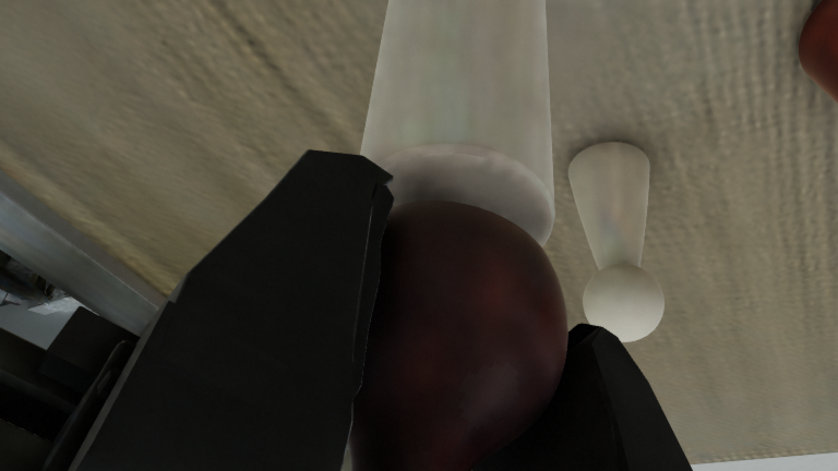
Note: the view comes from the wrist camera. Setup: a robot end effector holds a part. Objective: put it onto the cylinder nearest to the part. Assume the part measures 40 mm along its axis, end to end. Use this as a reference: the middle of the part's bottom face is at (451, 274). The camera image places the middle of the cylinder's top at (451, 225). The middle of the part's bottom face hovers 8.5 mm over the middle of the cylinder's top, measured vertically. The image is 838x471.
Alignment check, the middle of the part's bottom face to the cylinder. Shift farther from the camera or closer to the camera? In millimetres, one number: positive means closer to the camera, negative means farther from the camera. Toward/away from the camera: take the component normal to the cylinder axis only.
+0.1
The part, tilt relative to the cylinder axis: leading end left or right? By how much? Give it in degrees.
Right, 8 degrees
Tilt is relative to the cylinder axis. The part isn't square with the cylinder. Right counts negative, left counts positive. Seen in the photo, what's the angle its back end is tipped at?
8°
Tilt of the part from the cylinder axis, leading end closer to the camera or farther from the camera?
Farther
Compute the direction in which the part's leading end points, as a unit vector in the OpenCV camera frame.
[0.21, -0.72, 0.66]
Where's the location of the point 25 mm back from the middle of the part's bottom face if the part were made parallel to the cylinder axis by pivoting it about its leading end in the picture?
(440, 453)
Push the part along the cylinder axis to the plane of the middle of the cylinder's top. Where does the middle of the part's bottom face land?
(455, 226)
